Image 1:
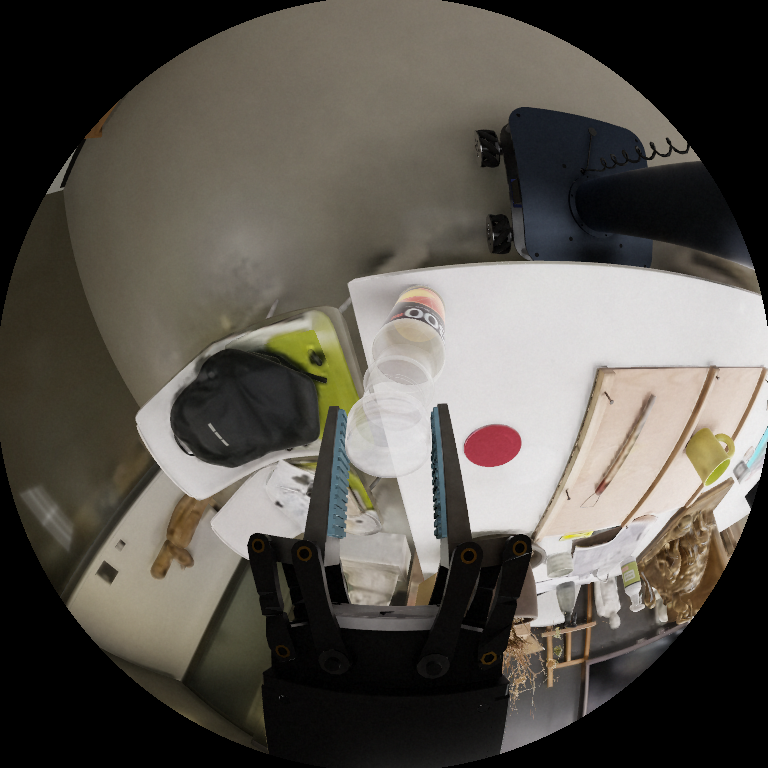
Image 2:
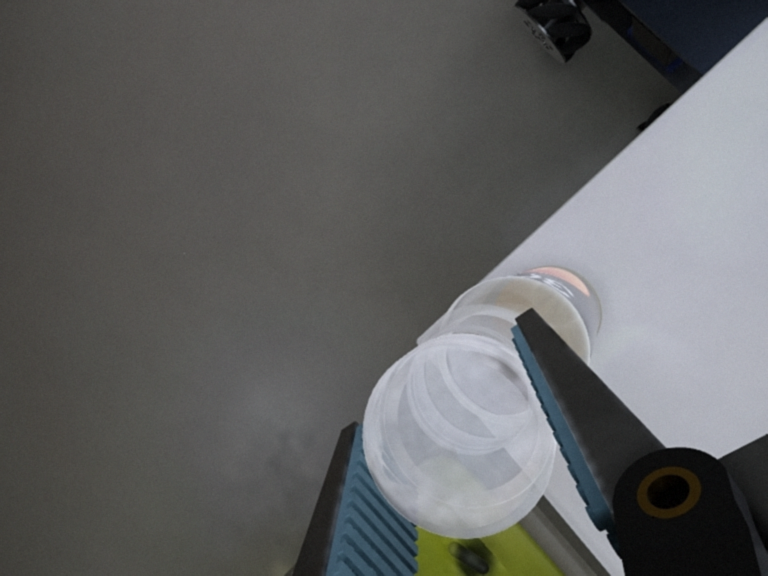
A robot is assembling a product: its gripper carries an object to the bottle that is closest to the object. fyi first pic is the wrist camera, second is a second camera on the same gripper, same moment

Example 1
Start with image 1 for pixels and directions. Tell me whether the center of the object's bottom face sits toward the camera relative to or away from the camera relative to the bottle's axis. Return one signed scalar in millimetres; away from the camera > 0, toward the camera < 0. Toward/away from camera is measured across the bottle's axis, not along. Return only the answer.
5.0
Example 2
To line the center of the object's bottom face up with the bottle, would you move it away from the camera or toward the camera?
Toward
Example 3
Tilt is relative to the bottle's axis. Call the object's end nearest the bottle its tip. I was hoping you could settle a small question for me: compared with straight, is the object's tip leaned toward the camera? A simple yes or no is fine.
No
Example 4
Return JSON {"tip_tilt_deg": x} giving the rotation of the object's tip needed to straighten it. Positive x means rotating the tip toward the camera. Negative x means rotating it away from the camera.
{"tip_tilt_deg": 4}
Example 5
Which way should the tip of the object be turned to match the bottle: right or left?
Right
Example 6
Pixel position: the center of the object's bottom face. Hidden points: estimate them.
(388, 423)
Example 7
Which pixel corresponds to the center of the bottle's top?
(393, 404)
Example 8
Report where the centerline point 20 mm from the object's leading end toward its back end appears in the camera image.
(388, 452)
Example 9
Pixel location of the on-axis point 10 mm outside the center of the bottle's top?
(389, 416)
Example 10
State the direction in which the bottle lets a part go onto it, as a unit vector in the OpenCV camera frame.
[0.21, -0.53, 0.82]
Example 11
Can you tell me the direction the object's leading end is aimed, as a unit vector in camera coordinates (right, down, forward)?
[0.02, -0.52, 0.85]
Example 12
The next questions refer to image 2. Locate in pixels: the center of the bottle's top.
(467, 390)
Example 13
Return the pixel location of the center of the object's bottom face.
(465, 420)
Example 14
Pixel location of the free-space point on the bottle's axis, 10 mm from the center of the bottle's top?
(456, 401)
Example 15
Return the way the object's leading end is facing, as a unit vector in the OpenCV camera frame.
[0.29, 0.04, 0.96]
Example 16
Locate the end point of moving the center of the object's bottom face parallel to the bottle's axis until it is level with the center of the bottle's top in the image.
(475, 408)
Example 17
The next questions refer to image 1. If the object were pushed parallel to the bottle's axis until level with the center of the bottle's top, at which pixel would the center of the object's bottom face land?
(392, 411)
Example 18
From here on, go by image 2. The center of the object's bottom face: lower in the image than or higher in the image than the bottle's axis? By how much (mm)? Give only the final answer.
Lower, 4.5 mm
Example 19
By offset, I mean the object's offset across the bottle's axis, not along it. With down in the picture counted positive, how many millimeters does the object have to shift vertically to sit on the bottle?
-4.5 mm
